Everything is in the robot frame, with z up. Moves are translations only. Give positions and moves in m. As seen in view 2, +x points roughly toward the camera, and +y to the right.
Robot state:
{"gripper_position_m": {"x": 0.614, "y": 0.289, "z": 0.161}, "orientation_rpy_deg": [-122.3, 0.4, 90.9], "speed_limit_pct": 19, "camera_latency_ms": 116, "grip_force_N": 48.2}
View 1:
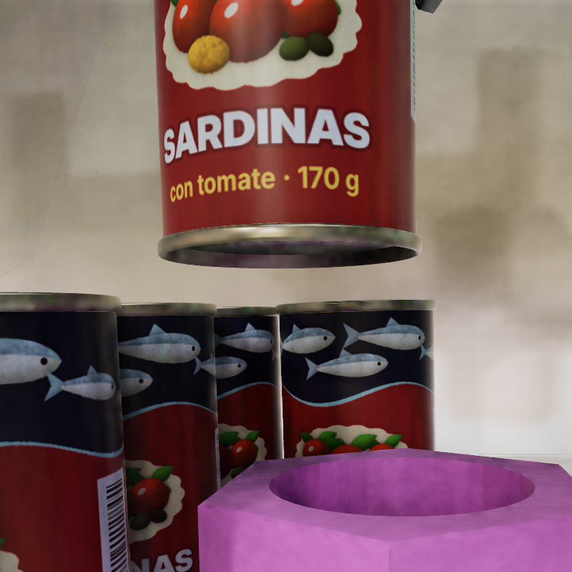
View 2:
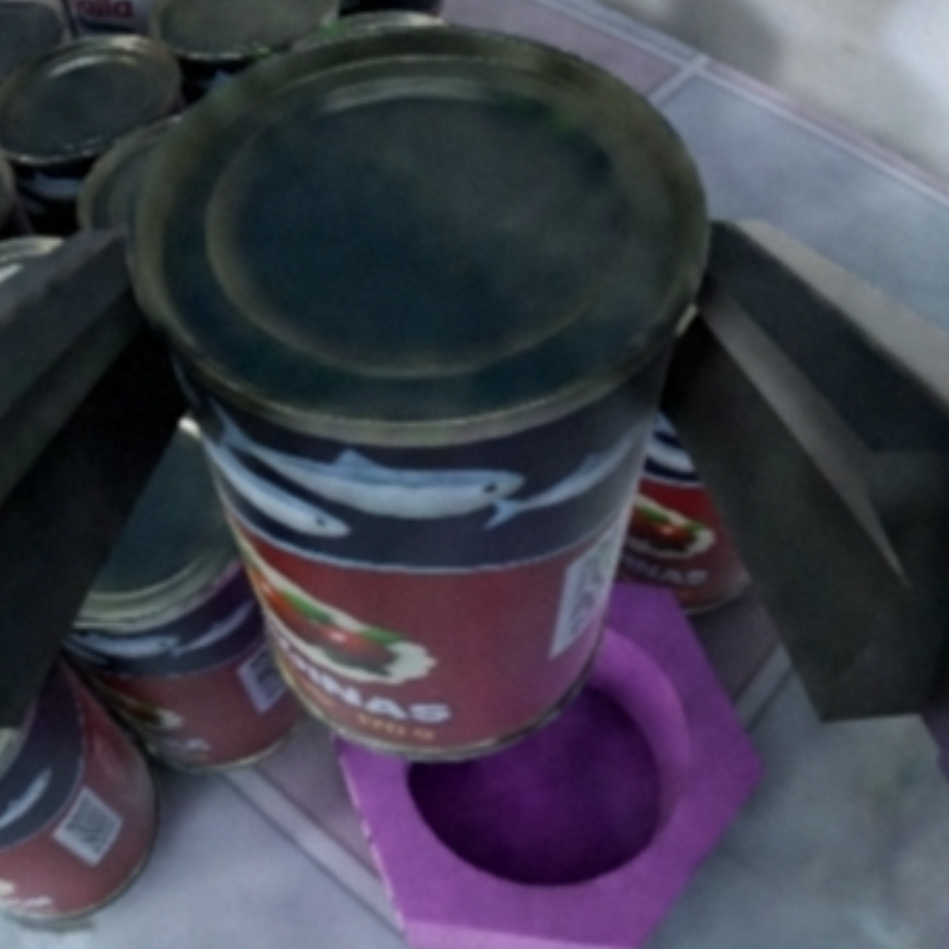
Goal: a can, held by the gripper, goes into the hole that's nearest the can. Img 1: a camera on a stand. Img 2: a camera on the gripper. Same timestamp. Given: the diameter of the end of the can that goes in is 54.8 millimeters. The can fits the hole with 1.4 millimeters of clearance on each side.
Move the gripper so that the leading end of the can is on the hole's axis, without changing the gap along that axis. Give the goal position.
{"x": 0.623, "y": 0.310, "z": 0.161}
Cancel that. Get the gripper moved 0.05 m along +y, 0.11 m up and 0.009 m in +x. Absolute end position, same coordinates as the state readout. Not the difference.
{"x": 0.623, "y": 0.339, "z": 0.271}
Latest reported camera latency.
116 ms
